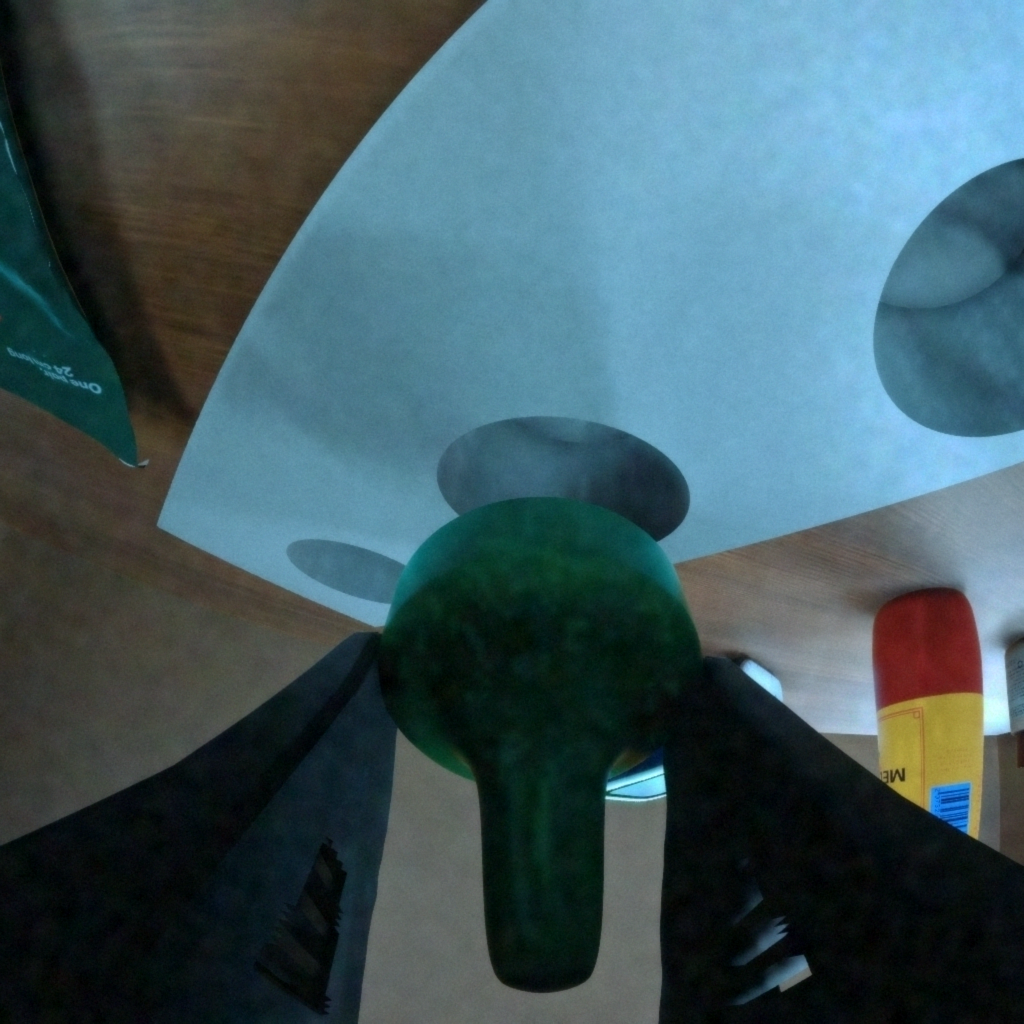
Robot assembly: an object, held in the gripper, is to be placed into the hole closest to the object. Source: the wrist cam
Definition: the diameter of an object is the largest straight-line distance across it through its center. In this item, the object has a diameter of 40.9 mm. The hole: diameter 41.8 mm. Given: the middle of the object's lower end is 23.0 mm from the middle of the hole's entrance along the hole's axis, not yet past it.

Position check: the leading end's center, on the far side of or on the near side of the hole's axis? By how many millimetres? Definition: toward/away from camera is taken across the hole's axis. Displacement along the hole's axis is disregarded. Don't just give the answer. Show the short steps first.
Leading end at (538, 629), hole at (561, 500)
Gap along the axis ≈ 23.0 mm
Pushed straight in, it lands at (559, 490)
Its miss has a component of 9.2 px to the near side
Scale that way ≈ 3.25 px/mm
Offset = 9.2 / 3.25 = 2.8 mm
So: Near side, 2.8 mm

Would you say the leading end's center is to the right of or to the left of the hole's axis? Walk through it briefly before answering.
Leading end at (538, 629), hole at (561, 500)
Gap along the axis ≈ 23.0 mm
Pushed straight in, it lands at (559, 490)
Its miss has a component of 3.8 px left
Scale that way ≈ 6.18 px/mm
Offset = 3.8 / 6.18 = 0.6 mm
So: Left

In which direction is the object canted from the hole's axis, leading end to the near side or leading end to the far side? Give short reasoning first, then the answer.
If it were straight, the object would be seen about 73° from end-on
It's seen about 39° from end-on
Its tail end leans 73 - 39 = 34° to the near side, so its leading end points to the far side
So: Far side

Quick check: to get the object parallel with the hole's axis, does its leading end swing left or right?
Right
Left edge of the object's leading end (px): (394, 615)
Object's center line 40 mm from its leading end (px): (541, 909)
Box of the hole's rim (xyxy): [436, 417, 690, 556]
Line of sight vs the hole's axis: 59°
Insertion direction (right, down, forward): [0.16, -0.86, 0.49]
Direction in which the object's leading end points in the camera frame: [0.03, -0.44, 0.90]
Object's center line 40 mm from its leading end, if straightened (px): (490, 914)
